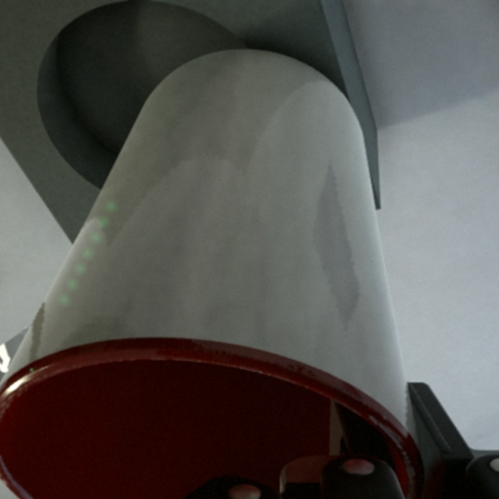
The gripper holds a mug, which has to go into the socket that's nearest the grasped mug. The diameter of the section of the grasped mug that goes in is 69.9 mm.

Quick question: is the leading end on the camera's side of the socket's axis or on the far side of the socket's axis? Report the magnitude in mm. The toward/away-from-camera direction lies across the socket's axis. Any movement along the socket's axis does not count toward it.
far side, 1.6 mm
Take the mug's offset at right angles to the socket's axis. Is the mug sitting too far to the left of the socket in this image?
No
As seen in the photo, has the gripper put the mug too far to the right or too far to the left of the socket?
It has put it too far to the right.
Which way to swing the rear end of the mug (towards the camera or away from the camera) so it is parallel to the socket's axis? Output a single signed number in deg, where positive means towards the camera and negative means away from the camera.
1
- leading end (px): (249, 148)
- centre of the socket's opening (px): (156, 116)
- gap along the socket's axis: 1.7 mm
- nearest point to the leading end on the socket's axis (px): (155, 120)
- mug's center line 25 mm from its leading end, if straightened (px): (241, 202)
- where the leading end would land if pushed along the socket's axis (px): (250, 144)
